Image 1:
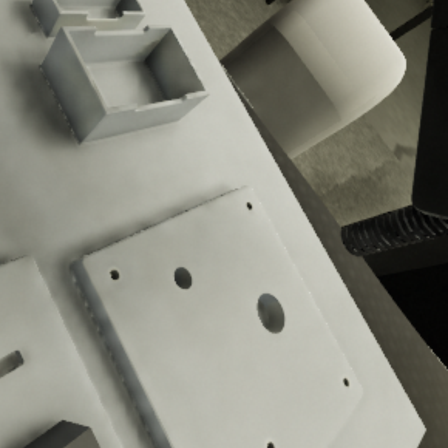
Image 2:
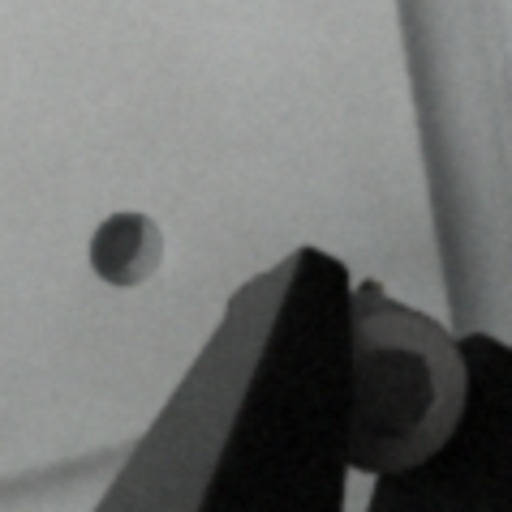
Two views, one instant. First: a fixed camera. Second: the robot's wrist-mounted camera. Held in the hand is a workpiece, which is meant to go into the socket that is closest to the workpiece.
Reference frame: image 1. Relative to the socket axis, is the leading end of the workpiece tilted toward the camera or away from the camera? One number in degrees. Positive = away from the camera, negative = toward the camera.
0
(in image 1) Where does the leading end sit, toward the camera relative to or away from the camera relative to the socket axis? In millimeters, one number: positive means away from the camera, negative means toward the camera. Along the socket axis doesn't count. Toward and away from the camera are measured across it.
2
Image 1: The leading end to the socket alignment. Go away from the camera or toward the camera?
Toward
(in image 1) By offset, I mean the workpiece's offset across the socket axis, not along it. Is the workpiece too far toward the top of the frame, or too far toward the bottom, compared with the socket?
Too far toward the bottom
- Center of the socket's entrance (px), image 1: (183, 278)
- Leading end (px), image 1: (350, 242)
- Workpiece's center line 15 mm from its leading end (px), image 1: (427, 220)
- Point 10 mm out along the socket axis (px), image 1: (203, 271)
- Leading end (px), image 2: (266, 316)
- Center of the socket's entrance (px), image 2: (128, 249)
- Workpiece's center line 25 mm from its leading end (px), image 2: (377, 384)
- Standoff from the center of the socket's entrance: 55 mm
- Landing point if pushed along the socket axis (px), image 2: (109, 219)
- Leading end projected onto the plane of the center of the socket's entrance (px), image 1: (190, 286)
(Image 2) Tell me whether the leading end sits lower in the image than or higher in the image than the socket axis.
Higher
